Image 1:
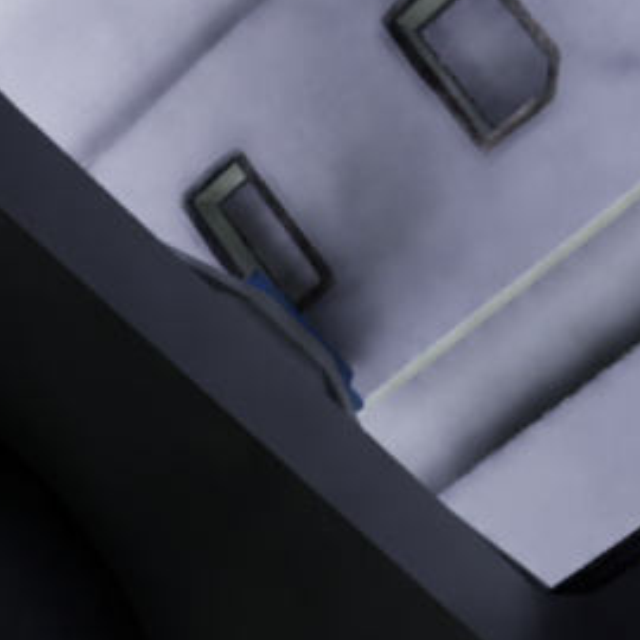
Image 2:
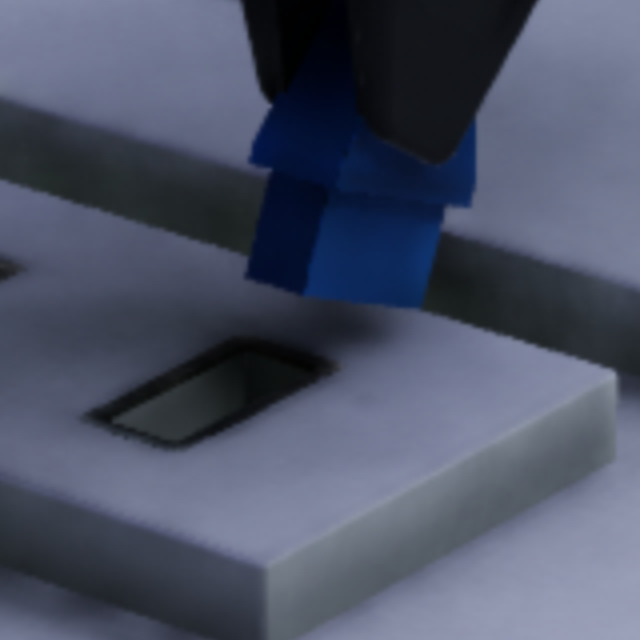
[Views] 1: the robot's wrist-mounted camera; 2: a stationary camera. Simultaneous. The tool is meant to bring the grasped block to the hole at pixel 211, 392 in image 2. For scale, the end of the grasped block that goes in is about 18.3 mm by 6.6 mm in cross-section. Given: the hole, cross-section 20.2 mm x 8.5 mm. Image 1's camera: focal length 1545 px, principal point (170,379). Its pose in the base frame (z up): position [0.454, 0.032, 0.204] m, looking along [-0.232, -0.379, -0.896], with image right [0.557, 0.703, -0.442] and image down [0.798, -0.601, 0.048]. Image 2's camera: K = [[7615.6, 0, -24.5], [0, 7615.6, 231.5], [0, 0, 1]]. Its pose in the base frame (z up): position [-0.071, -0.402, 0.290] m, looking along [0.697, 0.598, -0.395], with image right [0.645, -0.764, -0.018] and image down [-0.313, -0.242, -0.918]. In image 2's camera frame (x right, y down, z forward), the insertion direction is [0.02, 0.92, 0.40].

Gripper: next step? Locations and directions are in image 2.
Tilt the grasped block's tail end 14.0° left and 18.7° towards the camera, pivoting on its leading end. Move the grasped block 10.6 mm left and 9.4 mm towards the camera. Then slide it straight in.
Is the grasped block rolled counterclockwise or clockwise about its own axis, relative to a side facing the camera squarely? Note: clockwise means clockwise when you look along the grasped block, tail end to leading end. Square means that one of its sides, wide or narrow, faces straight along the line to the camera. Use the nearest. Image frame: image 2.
Clockwise
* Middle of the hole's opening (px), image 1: (254,239)
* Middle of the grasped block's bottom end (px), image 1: (287,336)
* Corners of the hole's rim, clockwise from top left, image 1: (188,201), (234,159), (323,279), (275,320)
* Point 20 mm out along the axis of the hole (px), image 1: (189,234)
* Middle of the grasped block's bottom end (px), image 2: (333,294)
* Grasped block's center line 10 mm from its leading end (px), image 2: (360,183)
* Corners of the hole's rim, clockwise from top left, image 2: (99,418), (244,342), (321,367), (176,444)
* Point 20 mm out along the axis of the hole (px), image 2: (209,180)
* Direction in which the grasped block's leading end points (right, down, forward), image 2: [-0.24, 0.97, 0.09]
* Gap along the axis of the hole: 5.1 mm
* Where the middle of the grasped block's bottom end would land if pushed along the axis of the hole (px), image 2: (333,347)
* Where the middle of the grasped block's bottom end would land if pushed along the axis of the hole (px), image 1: (301,335)
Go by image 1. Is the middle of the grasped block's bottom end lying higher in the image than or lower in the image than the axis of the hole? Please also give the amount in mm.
Lower, 12.4 mm
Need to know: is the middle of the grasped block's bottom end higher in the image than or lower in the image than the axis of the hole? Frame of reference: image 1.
Lower
